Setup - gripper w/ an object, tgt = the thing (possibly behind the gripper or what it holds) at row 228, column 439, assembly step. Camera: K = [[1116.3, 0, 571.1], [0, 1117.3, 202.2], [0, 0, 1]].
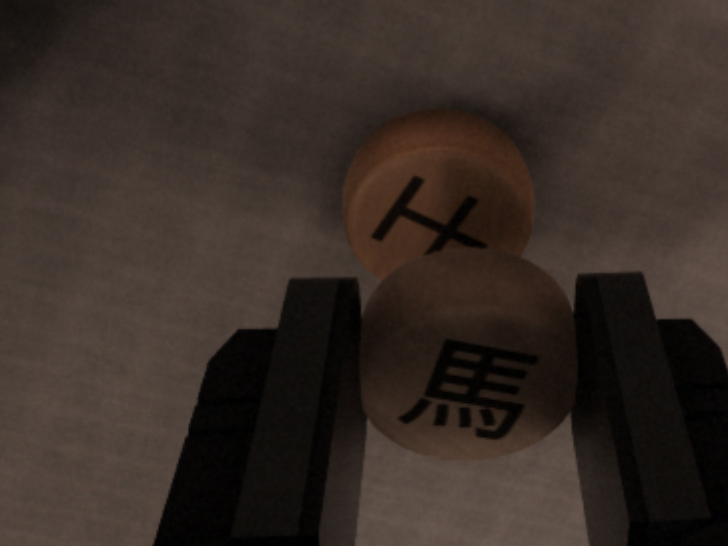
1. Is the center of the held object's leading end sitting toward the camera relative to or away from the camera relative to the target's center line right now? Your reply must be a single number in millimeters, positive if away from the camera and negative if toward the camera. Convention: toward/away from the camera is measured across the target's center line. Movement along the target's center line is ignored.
-0.5
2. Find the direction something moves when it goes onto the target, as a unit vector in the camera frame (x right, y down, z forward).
[-0.11, -0.59, 0.80]
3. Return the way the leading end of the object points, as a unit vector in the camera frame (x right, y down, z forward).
[-0.09, -0.61, 0.79]
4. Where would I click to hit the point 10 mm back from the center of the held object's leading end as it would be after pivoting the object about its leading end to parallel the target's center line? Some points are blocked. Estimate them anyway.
[471, 386]
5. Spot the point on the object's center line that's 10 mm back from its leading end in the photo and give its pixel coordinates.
[469, 388]
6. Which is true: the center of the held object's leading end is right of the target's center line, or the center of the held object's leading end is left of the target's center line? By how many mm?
3.1 mm right
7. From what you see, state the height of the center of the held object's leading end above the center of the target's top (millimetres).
19.3
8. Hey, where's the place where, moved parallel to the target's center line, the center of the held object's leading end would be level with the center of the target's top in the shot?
[463, 224]
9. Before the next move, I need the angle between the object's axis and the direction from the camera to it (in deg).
43.6
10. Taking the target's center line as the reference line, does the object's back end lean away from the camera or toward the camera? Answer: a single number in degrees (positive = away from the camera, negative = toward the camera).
1.4
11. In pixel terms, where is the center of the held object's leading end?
[468, 324]
